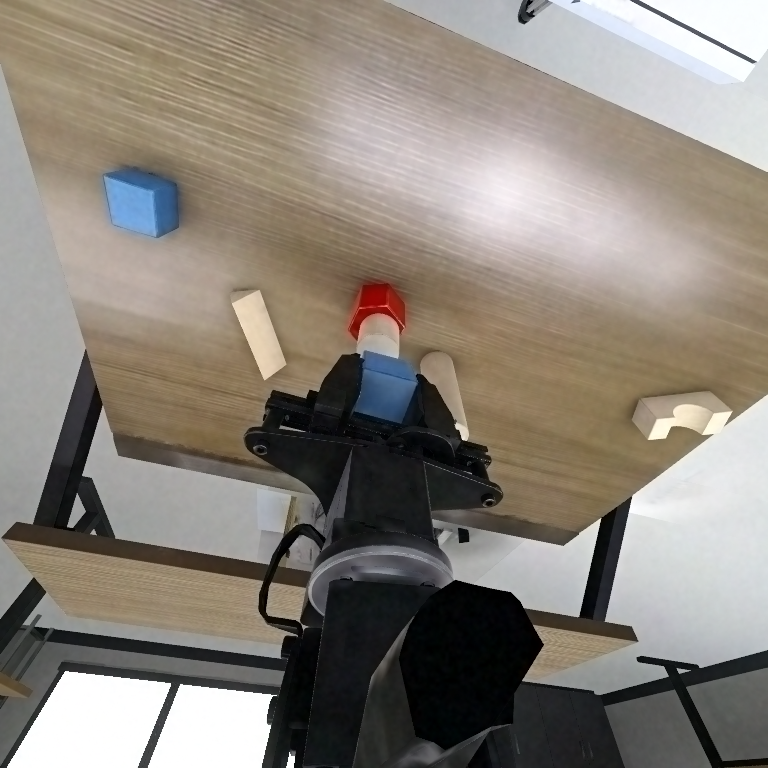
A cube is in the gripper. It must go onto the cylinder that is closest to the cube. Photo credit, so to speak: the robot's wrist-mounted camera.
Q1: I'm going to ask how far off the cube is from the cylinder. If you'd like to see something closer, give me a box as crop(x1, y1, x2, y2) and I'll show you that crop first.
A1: crop(290, 280, 450, 440)
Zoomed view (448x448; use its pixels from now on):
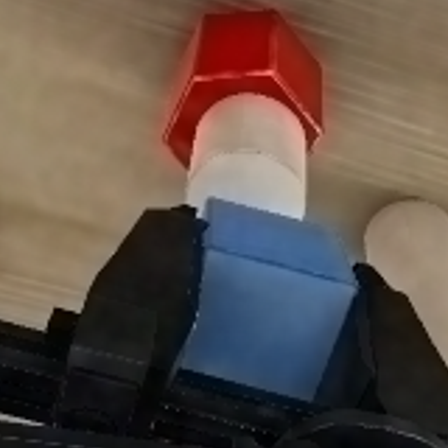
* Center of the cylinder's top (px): [244, 203]
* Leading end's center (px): [254, 271]
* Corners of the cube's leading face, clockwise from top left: [206, 192], [340, 229], [299, 344], [171, 312]
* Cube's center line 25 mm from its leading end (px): [259, 323]
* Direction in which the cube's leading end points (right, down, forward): [-0.04, -0.41, 0.91]
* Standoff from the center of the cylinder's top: 32.9 mm
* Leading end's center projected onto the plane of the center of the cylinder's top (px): [261, 187]
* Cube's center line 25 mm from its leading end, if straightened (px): [248, 351]
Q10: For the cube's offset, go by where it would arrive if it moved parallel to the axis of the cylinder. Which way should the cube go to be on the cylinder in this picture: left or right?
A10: left
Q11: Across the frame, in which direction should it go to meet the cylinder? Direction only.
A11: left
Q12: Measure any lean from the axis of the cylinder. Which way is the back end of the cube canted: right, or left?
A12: It's canted right.
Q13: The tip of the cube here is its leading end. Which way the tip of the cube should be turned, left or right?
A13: It should be turned to the right.
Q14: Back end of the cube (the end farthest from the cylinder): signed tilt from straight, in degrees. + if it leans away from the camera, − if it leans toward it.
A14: -14.7°
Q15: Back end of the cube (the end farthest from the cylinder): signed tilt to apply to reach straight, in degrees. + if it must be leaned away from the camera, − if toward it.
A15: 14.7°
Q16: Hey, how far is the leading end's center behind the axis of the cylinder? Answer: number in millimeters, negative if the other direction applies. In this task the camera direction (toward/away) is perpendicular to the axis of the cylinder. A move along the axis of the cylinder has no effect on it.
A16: -5.1
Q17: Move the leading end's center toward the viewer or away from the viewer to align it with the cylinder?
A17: Away
